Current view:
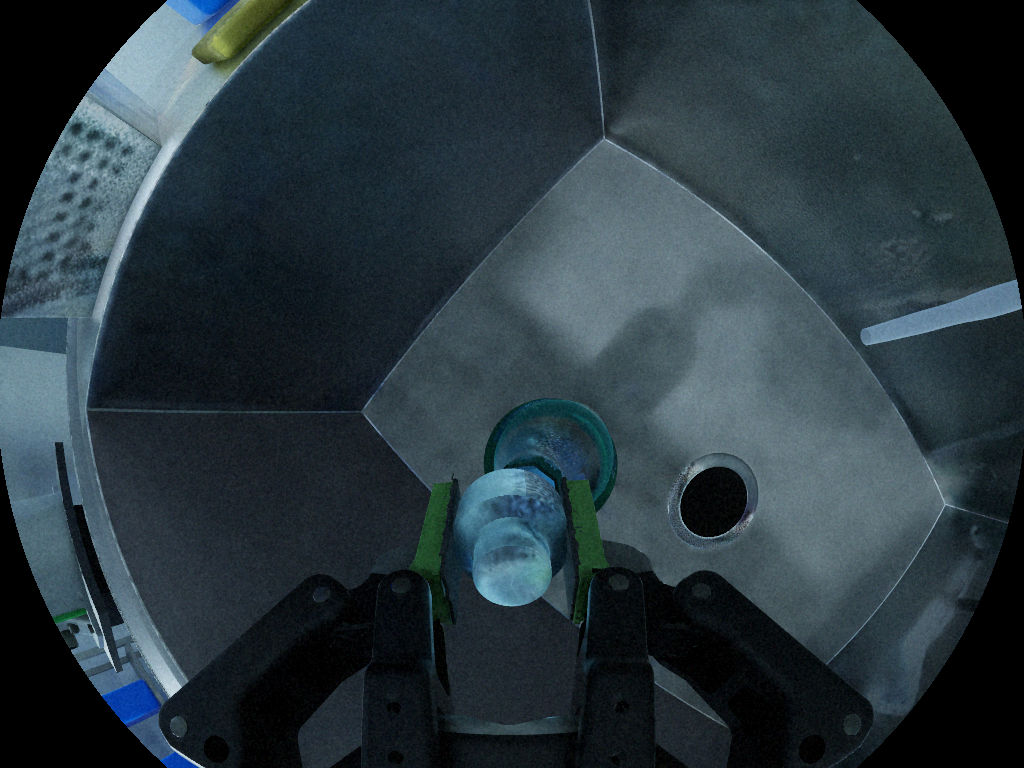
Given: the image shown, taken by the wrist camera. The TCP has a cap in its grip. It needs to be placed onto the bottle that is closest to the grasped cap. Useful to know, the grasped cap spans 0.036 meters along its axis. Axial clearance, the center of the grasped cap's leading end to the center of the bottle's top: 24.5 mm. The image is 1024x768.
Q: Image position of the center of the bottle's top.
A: [525, 496]

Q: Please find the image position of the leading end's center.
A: [510, 516]

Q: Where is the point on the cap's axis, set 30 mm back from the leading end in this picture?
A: [512, 566]

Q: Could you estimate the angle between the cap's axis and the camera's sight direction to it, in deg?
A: 26 degrees

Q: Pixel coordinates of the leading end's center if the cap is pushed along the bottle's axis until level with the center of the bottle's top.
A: [525, 498]

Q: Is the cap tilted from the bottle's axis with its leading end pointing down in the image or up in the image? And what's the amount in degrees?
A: up, 8 degrees

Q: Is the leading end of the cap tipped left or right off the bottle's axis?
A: left

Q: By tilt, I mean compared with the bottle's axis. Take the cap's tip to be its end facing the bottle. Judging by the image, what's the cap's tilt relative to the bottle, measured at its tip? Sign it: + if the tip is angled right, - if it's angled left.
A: -14°

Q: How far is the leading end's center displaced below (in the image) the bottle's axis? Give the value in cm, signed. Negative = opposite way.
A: 0.05
